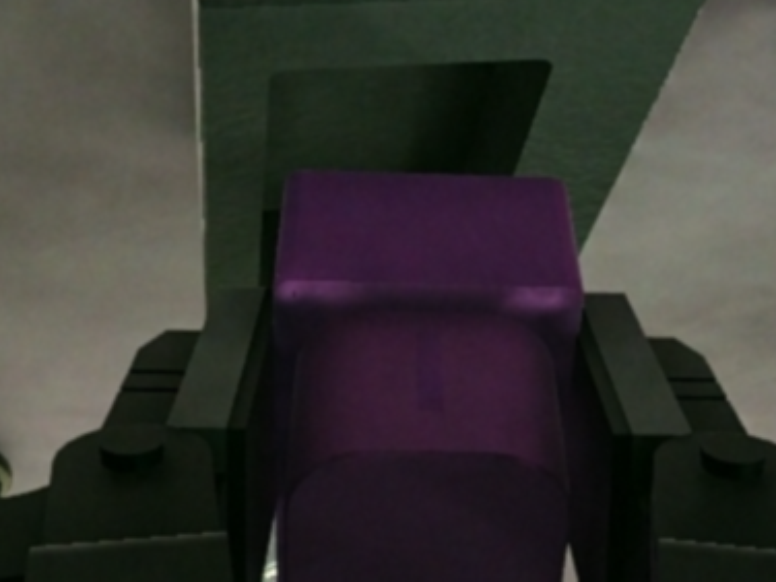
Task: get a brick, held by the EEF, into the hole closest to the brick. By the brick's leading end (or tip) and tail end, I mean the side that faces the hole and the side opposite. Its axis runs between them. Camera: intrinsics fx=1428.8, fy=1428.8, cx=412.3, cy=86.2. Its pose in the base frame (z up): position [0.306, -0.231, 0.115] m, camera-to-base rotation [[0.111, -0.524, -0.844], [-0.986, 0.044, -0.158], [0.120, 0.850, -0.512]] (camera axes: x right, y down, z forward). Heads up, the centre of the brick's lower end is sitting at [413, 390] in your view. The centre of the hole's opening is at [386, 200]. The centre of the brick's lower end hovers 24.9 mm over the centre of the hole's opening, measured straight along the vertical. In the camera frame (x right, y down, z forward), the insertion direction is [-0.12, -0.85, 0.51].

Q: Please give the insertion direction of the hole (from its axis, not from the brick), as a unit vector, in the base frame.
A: [0.00, 0.00, -1.00]

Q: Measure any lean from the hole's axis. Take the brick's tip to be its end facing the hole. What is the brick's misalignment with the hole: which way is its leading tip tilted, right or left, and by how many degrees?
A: Right, 5 degrees

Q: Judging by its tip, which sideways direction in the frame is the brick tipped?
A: Right

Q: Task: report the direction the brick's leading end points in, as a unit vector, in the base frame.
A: [-0.44, -0.15, -0.89]

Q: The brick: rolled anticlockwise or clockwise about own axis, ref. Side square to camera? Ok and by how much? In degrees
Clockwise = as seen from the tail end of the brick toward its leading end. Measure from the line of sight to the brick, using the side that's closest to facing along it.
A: 3° clockwise

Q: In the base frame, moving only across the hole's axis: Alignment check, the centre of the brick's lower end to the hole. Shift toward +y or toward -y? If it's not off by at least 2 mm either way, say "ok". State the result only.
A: ok

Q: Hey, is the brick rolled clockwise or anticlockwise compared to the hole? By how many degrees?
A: 2° anticlockwise

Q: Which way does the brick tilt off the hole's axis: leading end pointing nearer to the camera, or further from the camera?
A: further

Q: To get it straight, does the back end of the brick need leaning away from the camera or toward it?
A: Away from the camera

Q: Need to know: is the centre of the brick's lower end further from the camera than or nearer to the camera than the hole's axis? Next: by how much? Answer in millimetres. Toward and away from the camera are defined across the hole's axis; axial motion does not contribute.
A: 0.2 mm further
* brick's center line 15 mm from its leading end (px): [415, 489]
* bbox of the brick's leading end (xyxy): [284, 168, 568, 571]
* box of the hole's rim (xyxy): [257, 58, 555, 309]
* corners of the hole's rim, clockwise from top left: [269, 70], [555, 58], [470, 294], [257, 309]
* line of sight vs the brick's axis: 44°
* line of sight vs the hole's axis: 64°
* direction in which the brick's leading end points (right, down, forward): [-0.01, -0.53, 0.85]
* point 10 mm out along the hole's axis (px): [395, 273]
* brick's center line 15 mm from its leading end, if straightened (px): [430, 519]
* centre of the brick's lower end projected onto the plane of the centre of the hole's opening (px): [390, 201]
